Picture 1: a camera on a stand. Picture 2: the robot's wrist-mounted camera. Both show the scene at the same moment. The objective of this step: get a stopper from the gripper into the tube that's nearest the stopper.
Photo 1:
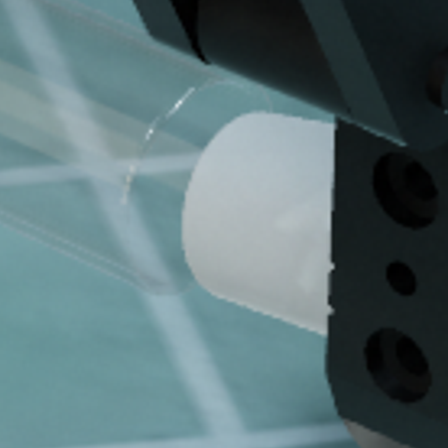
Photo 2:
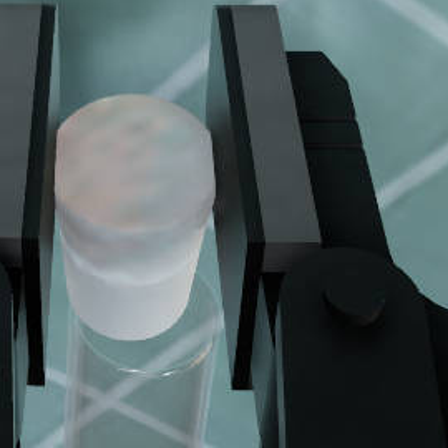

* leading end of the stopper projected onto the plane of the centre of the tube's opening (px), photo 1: [218, 194]
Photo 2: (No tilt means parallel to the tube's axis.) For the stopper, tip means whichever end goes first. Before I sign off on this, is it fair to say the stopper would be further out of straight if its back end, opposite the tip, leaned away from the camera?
No
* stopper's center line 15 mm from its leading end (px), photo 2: [131, 222]
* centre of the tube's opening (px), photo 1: [201, 185]
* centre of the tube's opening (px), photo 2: [145, 309]
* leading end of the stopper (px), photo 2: [128, 287]
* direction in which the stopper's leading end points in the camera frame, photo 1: [-0.74, -0.22, 0.63]
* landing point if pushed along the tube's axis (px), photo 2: [127, 298]
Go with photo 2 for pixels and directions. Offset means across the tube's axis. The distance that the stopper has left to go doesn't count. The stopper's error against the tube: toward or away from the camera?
Away
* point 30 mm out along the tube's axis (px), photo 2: [160, 145]
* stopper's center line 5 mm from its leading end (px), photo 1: [285, 215]
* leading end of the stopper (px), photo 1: [238, 203]
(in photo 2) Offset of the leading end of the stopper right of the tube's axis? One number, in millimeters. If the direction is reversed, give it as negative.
-2
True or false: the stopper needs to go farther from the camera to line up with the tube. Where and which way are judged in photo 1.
False
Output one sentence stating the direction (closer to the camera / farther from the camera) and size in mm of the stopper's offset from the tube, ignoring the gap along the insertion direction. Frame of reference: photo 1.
The stopper is 3 mm farther from the camera.
